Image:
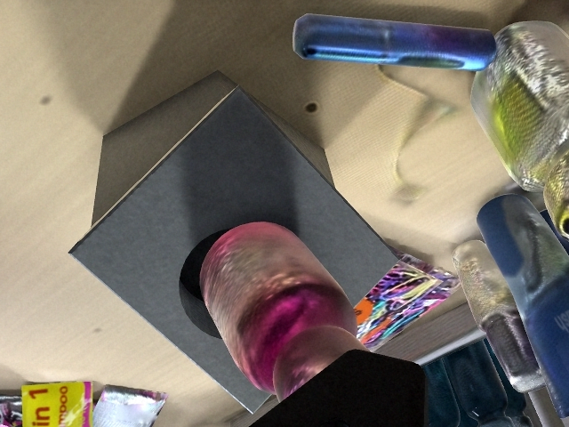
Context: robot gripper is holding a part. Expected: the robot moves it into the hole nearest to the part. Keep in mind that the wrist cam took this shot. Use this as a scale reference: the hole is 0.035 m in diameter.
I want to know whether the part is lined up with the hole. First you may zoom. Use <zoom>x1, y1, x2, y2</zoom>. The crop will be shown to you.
<zoom>140, 147, 420, 427</zoom>
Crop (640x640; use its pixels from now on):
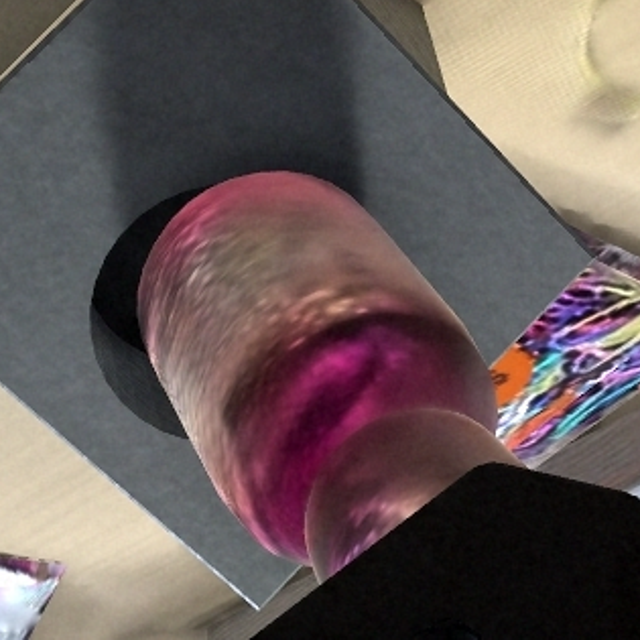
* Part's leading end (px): (256, 279)
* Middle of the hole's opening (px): (224, 314)
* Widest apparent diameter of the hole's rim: 266 px
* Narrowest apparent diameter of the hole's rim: 251 px
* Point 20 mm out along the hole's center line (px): (247, 357)
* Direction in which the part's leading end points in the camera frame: [-0.33, -0.32, 0.89]
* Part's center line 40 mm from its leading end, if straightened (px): (322, 368)
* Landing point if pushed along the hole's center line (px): (252, 273)
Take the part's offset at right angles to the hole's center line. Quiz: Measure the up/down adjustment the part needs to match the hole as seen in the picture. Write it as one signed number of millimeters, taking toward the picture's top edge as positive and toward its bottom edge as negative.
-5.4 mm
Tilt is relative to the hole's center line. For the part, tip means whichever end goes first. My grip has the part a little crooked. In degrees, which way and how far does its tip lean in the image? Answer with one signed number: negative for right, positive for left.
7°
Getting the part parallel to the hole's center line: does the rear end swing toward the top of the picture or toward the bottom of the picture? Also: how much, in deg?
Up, 12°
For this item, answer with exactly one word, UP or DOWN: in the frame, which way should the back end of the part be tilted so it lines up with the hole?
UP
